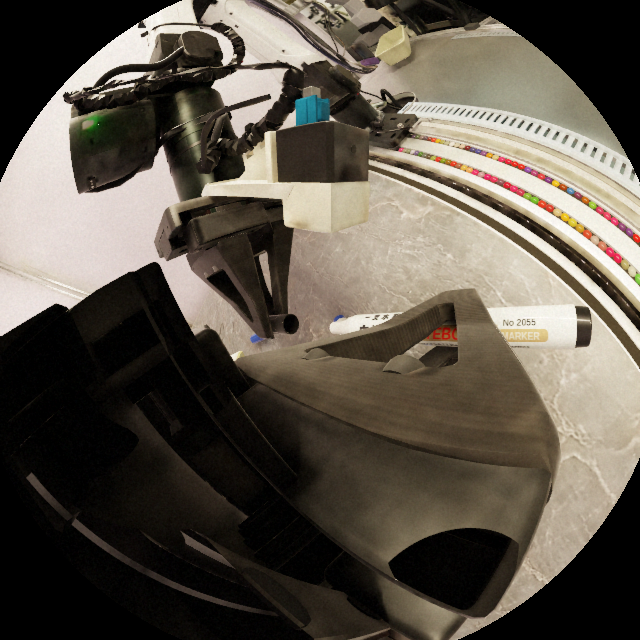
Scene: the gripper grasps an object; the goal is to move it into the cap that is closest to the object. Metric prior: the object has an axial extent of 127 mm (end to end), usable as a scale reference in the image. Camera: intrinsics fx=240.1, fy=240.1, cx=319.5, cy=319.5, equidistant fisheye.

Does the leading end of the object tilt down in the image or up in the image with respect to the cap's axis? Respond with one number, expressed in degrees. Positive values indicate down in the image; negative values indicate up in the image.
-0.3
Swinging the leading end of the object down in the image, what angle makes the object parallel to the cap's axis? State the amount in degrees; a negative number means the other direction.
0.3
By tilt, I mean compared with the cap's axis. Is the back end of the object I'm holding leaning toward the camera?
Yes.
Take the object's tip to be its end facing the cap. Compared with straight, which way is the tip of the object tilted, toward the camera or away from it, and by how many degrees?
Away from the camera, 7.4°
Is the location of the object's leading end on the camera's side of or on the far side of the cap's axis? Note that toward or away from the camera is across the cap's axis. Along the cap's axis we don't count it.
Far side
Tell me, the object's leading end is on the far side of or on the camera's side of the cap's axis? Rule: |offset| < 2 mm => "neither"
Far side
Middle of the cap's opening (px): (291, 324)
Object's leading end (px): (328, 327)
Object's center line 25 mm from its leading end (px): (359, 328)
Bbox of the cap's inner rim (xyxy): [283, 315, 298, 333]
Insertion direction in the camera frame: [-0.70, 0.02, 0.71]
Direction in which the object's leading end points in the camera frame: [-0.60, 0.02, 0.80]
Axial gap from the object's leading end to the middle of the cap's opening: 32.3 mm
